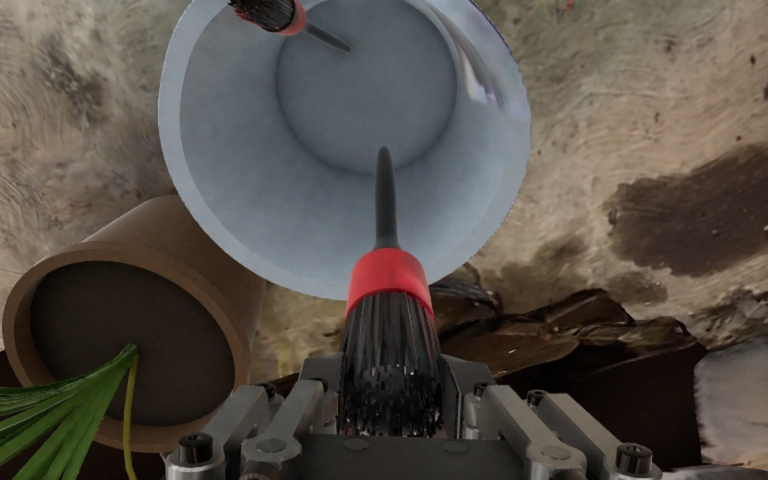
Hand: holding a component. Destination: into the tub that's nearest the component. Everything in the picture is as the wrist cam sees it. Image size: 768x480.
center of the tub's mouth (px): (342, 141)
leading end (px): (383, 149)
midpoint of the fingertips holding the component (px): (390, 357)
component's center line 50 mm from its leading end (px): (385, 184)
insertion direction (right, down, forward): [0.08, -0.45, 0.89]
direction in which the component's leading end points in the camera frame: [-0.01, -0.49, 0.87]
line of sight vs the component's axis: 22 degrees
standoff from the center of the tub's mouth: 17.5 mm
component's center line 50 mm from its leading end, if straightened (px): (376, 181)
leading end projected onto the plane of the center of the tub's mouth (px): (386, 140)
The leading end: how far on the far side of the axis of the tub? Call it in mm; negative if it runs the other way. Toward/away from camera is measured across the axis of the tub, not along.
-10.2
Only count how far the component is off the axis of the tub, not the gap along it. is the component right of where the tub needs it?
yes
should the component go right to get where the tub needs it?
no
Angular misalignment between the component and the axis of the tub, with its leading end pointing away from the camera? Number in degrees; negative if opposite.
0
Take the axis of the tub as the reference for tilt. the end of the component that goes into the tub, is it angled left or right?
left
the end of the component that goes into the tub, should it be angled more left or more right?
right
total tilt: 6 degrees
